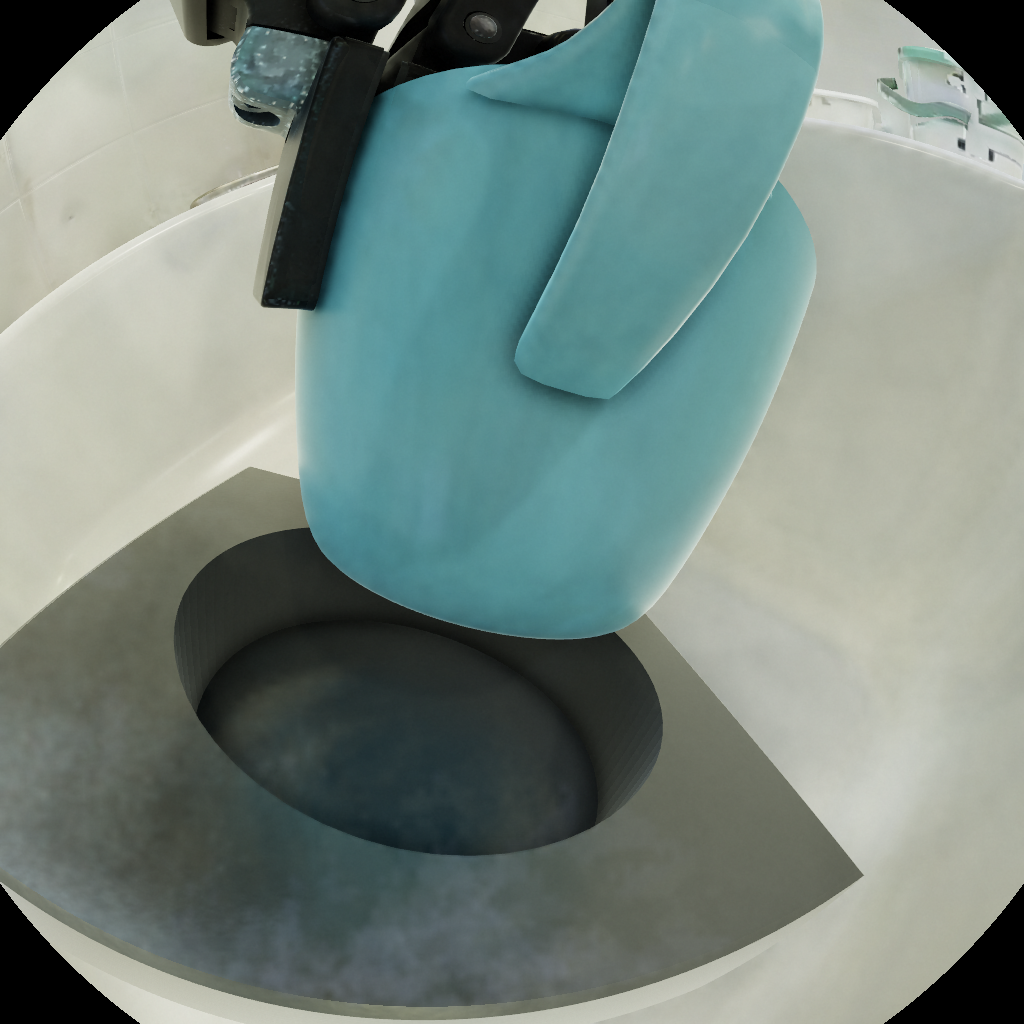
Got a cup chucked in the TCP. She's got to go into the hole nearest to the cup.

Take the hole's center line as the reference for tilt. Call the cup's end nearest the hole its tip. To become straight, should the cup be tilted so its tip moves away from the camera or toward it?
It should be tilted so its tip moves away from the camera.
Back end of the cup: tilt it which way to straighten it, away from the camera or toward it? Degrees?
Toward the camera, 6°
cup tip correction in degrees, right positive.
-3
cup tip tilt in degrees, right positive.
3
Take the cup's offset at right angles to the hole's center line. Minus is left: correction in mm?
-4.7 mm
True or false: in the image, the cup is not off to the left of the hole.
True
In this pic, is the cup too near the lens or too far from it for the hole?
Too far
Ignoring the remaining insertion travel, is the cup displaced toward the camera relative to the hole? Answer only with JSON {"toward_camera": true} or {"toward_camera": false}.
{"toward_camera": false}
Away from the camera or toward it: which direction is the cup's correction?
Toward the camera.
